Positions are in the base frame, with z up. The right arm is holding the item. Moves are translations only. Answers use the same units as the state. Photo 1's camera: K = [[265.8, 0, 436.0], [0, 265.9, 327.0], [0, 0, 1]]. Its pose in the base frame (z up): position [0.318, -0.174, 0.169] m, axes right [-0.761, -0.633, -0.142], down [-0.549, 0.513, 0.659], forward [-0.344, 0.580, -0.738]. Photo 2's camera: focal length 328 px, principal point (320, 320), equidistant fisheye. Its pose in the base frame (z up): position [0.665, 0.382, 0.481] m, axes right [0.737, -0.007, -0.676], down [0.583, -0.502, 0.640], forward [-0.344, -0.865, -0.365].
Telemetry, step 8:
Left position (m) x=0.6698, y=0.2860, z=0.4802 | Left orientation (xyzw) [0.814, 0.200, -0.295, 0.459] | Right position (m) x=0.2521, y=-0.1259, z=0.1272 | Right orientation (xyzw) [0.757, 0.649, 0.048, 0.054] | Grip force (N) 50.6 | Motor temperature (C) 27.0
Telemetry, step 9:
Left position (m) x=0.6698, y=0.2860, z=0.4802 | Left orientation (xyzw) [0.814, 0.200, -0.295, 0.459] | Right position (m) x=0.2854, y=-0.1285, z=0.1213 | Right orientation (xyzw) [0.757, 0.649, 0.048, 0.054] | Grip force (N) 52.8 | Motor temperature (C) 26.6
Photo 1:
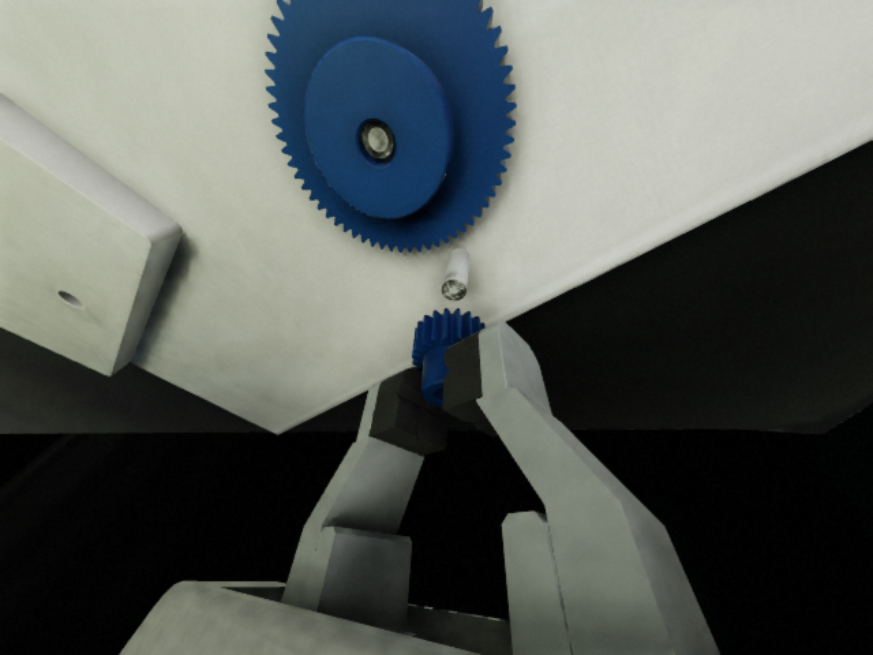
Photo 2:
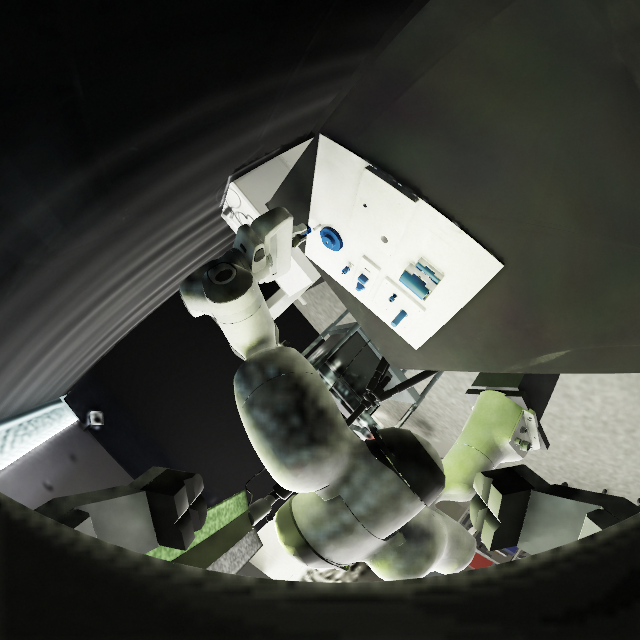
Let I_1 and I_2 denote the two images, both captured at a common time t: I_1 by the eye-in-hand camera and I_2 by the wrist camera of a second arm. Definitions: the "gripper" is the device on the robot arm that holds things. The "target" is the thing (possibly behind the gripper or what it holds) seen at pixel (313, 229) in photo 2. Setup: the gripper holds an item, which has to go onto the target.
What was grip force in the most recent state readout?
52.8 N

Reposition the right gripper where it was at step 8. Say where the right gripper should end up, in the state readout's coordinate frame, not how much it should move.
x=0.2521, y=-0.1259, z=0.1272
